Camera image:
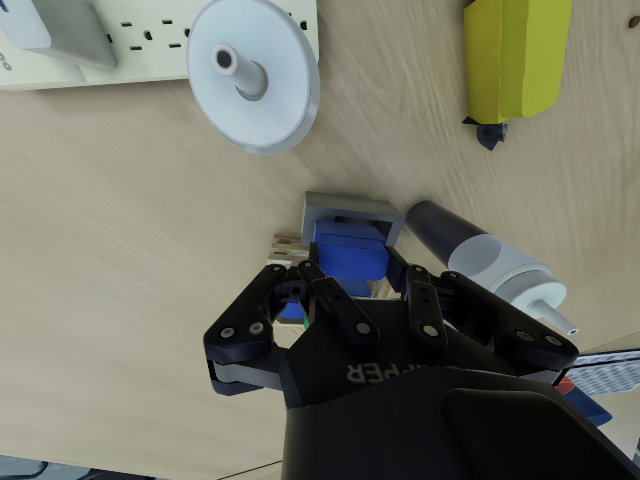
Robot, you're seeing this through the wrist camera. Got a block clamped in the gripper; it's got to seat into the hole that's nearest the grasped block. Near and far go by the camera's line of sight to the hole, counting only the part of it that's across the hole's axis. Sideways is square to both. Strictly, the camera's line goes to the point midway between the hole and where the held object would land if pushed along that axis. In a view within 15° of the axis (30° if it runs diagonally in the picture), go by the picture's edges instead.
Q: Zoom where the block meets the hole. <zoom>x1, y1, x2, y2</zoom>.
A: <zoom>270, 140, 470, 340</zoom>
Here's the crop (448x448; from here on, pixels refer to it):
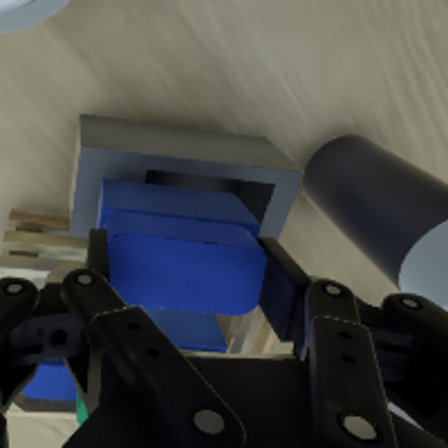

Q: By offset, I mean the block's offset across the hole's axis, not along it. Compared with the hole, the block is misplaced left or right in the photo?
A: Left

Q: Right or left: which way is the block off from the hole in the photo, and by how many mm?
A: Left, 20 mm

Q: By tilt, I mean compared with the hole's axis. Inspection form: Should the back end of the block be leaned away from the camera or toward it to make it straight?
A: The back end should be leaned 9° away from the camera.
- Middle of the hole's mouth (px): (204, 206)
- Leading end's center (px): (163, 217)
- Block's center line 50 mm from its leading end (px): (180, 265)
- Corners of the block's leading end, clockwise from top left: (102, 178), (235, 194), (221, 253), (94, 239)
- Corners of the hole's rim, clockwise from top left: (147, 169), (276, 184), (255, 240), (134, 228)
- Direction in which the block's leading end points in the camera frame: [-0.01, -0.38, 0.93]
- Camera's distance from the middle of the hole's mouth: 22.1 cm
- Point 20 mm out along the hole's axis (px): (215, 227)
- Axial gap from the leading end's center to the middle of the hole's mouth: 6 mm
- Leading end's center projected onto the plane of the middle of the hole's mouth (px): (161, 211)
